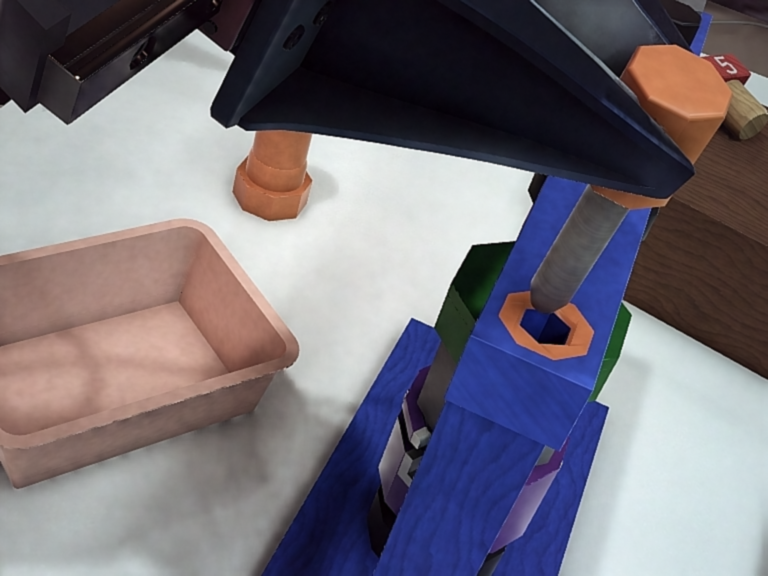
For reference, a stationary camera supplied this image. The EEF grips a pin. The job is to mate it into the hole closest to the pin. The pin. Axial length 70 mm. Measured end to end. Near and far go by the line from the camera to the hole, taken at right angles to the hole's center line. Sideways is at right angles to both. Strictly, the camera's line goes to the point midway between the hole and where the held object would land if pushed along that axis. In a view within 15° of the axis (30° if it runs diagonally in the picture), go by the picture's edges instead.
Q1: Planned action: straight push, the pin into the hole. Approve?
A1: No. Swing the pin's back end 5° left and 8° away from the camera, pivoting on its leading end. Shift the pin 2.8 mm right and 1.6 mm towards the camera. Then push it straight in.
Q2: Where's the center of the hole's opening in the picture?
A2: (546, 323)
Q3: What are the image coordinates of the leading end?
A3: (542, 303)
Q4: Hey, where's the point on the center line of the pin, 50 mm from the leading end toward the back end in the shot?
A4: (635, 153)
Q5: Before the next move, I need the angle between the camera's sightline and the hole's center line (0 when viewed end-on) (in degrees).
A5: 51°
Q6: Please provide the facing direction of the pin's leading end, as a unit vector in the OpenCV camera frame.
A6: [-0.26, 0.60, 0.75]
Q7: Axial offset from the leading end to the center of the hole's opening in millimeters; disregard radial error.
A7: 3.8 mm
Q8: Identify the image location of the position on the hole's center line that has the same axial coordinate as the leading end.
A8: (552, 312)
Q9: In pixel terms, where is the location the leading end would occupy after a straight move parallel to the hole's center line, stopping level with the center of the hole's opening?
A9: (537, 314)
